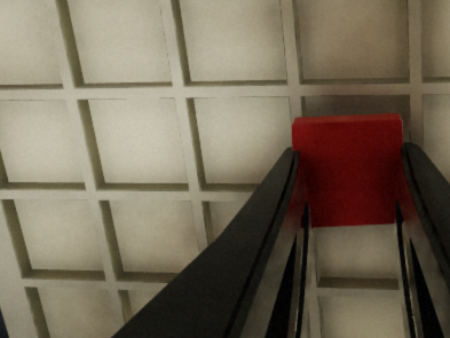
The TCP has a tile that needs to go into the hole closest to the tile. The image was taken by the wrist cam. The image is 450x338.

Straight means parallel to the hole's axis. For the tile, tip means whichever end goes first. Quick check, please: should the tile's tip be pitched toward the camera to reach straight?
Yes
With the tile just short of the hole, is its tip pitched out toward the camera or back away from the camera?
Back away from the camera
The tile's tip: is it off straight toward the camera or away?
Away, by 7°.
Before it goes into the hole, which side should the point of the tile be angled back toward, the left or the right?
It should be angled back toward the right.
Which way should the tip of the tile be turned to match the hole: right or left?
Right
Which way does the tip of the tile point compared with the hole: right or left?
Left
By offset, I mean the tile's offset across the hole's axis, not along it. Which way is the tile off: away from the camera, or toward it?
away
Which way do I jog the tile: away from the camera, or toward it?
toward
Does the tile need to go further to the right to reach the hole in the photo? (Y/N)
Y
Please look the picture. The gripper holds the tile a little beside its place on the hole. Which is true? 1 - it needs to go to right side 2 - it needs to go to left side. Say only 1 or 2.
1
